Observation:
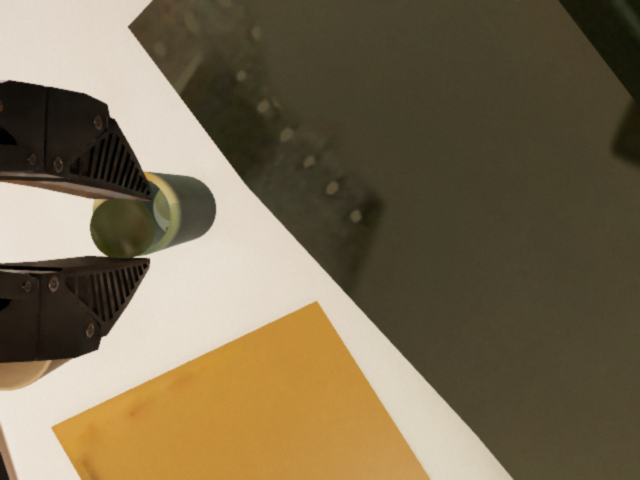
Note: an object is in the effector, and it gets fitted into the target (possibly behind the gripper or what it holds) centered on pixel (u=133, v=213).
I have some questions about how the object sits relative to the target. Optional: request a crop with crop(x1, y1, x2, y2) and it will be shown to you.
crop(10, 130, 210, 330)
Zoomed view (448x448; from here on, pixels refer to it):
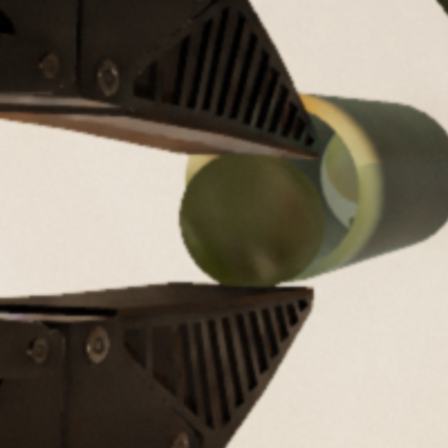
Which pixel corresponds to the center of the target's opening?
[277, 187]
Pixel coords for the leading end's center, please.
[261, 219]
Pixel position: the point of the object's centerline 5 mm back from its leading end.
[248, 221]
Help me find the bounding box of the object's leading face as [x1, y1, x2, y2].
[198, 152, 325, 284]
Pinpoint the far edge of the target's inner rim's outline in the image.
[196, 198]
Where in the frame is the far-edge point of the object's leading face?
[199, 227]
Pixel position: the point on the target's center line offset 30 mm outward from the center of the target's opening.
[197, 196]
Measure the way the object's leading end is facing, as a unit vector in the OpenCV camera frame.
[0.10, -0.11, 0.99]
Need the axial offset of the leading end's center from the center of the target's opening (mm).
4 mm
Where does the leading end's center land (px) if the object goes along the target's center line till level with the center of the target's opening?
[272, 217]
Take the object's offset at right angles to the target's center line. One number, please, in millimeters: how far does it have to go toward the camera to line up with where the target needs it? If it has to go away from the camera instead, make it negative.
+2 mm
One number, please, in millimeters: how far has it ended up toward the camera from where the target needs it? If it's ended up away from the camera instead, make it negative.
-2 mm
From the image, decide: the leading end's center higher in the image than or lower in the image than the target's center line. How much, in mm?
Lower, 6 mm
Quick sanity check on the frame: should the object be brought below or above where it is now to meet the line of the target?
Above
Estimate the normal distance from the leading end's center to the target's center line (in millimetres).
6 mm
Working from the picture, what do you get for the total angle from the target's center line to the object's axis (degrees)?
3 degrees
